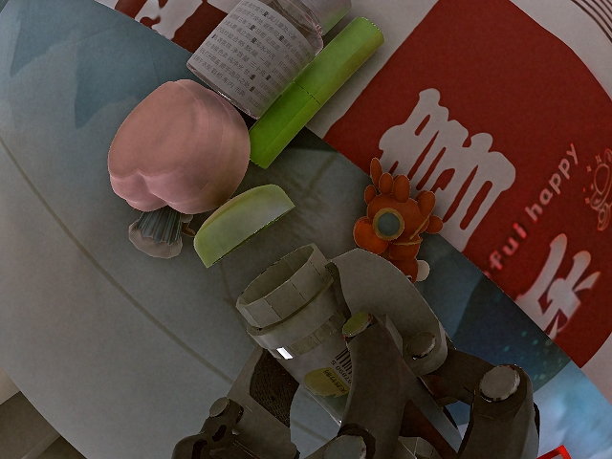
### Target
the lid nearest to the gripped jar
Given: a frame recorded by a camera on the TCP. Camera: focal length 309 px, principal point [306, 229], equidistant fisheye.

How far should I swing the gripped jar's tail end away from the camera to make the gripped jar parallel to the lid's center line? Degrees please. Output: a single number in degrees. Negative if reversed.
-6.1
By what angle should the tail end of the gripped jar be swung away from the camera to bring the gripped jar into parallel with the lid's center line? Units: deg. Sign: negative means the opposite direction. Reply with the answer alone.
-6.1
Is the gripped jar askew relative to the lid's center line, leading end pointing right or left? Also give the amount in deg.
2.0 deg left
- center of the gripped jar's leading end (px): [275, 274]
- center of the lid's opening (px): [250, 237]
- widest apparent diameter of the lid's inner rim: 96 px
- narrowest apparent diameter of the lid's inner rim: 3 px
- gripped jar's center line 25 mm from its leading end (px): [314, 323]
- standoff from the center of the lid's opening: 1.64 cm
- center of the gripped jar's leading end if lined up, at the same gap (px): [274, 270]
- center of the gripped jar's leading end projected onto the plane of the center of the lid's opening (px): [249, 237]
